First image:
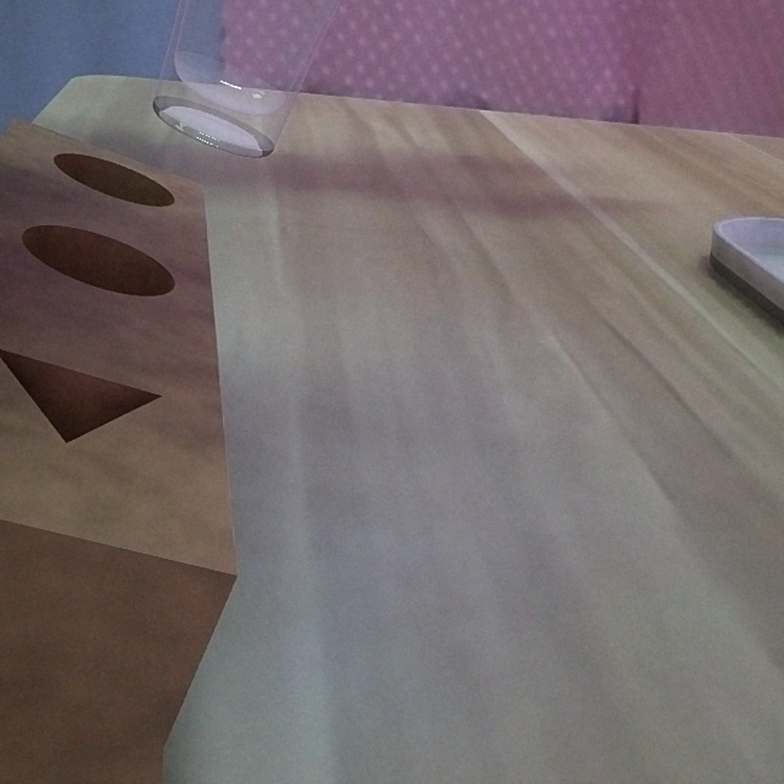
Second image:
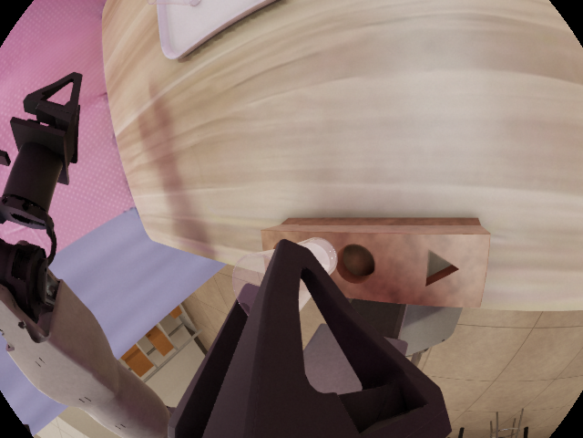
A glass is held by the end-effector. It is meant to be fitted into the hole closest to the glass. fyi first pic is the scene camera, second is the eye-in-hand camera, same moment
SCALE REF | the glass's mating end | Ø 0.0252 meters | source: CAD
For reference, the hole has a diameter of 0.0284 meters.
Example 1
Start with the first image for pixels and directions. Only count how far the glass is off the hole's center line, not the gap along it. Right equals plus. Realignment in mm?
-12 mm

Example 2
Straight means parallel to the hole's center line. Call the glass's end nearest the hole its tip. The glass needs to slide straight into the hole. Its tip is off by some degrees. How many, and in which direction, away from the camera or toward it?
2 degrees, away from the camera.

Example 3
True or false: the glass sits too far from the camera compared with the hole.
True

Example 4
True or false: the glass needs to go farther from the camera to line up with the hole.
False

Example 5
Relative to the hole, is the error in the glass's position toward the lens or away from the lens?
Away from the lens
